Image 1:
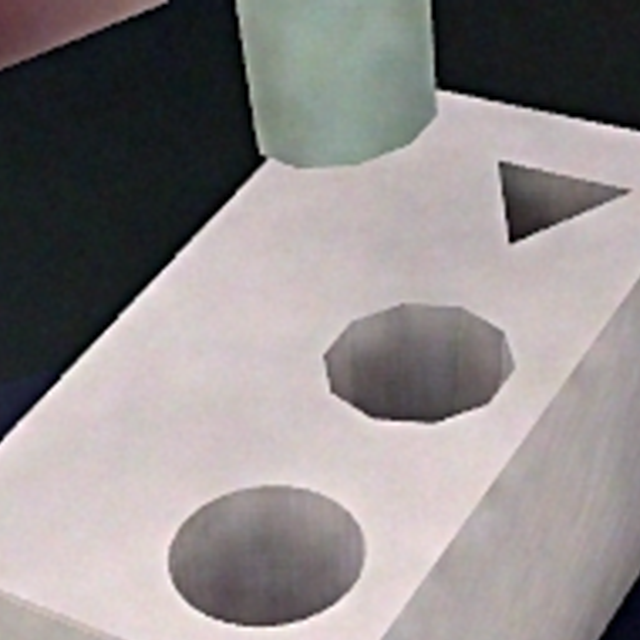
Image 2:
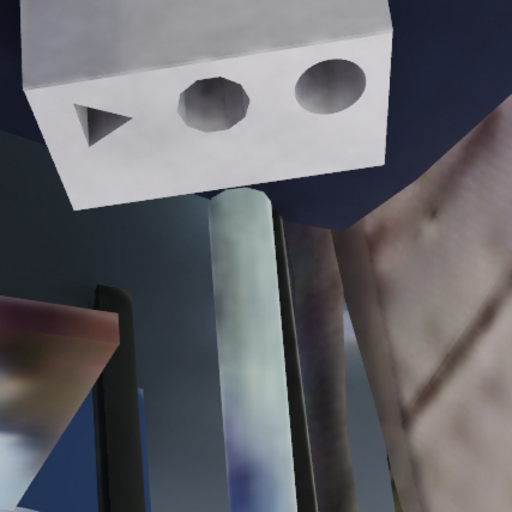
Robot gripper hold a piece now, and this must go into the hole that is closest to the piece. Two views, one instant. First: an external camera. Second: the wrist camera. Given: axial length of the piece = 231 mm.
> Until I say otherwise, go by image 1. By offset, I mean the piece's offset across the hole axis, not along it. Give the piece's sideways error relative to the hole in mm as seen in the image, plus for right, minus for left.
-5.5 mm
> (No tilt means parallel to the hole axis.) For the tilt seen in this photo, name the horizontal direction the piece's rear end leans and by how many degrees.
Left, 5°
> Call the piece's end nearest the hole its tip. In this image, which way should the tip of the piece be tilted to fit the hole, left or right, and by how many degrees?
Left, 5 degrees
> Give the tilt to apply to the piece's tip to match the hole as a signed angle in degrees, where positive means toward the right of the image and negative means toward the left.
-5°
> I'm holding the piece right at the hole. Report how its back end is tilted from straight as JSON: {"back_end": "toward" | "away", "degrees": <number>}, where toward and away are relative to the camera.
{"back_end": "away", "degrees": 5}
